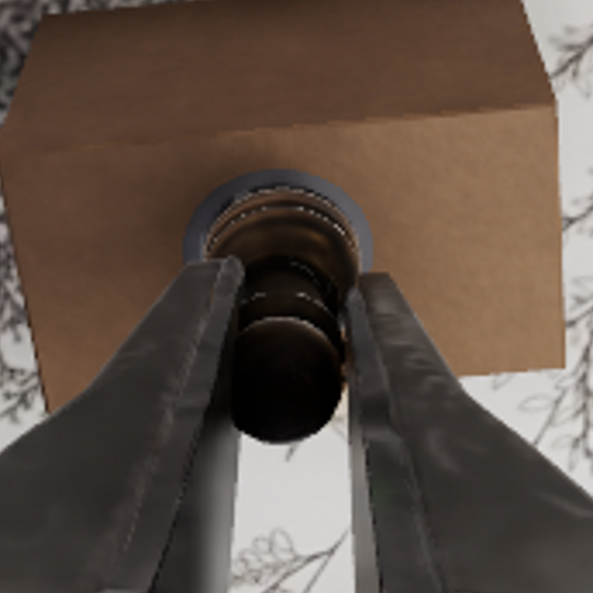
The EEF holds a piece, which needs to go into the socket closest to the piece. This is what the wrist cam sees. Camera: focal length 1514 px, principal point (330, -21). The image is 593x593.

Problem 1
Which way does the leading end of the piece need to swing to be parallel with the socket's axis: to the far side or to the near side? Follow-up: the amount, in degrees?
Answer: 7 degrees to the near side
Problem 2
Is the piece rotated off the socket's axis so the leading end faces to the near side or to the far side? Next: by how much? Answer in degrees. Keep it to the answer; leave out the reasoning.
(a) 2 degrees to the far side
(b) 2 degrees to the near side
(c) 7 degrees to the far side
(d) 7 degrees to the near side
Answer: c
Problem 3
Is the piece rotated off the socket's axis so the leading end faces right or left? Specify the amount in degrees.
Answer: 0 degrees
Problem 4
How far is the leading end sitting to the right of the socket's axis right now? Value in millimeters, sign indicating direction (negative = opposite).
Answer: 0.4
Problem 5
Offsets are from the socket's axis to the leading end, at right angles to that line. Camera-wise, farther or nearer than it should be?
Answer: Nearer
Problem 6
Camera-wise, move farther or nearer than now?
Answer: Farther
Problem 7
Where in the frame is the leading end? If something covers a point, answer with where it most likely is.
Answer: (282, 259)
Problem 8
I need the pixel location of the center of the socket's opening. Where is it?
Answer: (278, 251)
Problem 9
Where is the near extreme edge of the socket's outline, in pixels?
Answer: (278, 183)
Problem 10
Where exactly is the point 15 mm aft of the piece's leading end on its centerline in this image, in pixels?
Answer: (281, 332)
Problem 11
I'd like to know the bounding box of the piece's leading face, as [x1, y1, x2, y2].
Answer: [203, 187, 360, 329]
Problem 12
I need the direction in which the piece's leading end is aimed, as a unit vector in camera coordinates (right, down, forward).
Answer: [-0.03, -0.28, 0.96]
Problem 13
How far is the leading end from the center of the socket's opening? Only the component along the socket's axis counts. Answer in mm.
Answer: 10.5 mm
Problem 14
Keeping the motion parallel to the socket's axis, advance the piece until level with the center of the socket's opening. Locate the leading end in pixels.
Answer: (282, 206)
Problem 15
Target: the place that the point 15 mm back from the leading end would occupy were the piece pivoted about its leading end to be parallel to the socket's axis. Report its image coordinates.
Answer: (281, 349)
